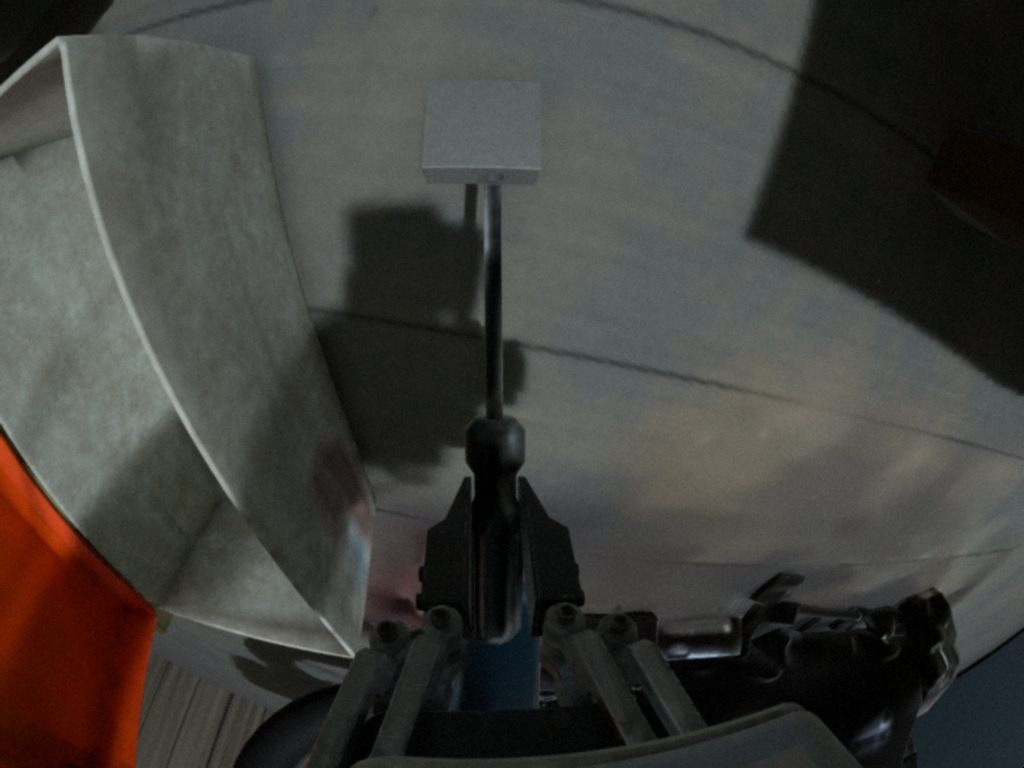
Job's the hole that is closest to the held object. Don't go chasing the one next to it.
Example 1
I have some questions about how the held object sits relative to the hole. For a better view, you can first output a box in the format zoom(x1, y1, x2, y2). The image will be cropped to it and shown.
zoom(450, 160, 570, 280)
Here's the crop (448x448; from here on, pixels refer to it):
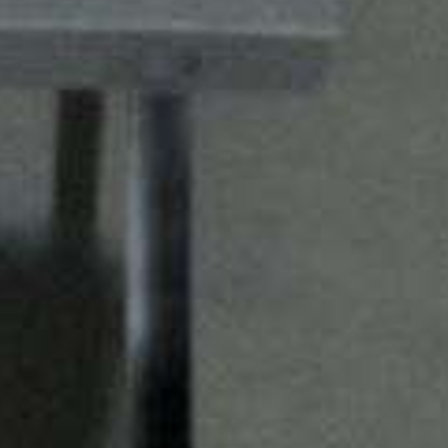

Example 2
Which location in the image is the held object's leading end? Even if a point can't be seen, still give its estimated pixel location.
(160, 92)

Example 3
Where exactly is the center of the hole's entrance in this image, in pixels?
(162, 63)

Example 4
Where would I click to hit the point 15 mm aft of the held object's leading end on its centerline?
(157, 251)

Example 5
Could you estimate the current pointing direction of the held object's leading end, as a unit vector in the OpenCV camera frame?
[0.01, -0.99, -0.15]

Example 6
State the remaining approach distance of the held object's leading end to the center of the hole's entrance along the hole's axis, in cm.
0.20 cm

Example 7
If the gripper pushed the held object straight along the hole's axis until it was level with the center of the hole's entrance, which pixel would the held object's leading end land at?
(160, 72)

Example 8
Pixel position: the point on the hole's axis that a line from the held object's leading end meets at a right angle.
(161, 84)

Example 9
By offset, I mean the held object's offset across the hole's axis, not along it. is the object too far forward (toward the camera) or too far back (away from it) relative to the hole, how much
too far back, 2.1 mm
